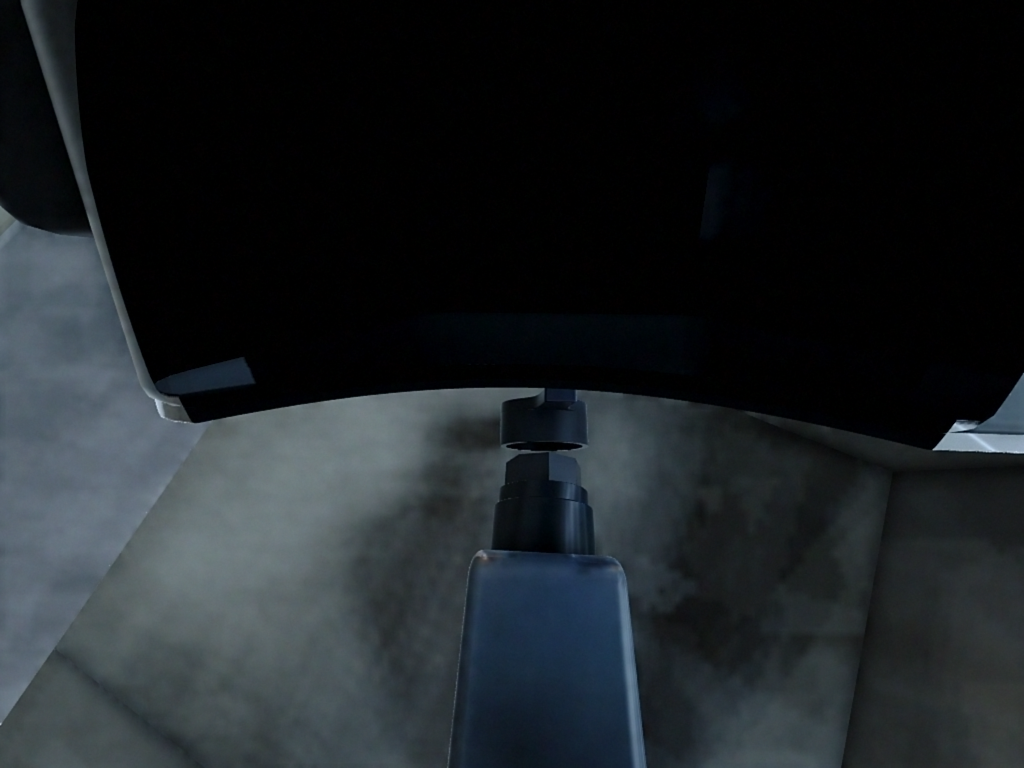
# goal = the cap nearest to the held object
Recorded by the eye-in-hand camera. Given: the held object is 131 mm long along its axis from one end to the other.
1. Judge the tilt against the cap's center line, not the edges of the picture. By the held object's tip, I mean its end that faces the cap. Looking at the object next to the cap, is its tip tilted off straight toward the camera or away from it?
Its tip is tilted off away from the camera.
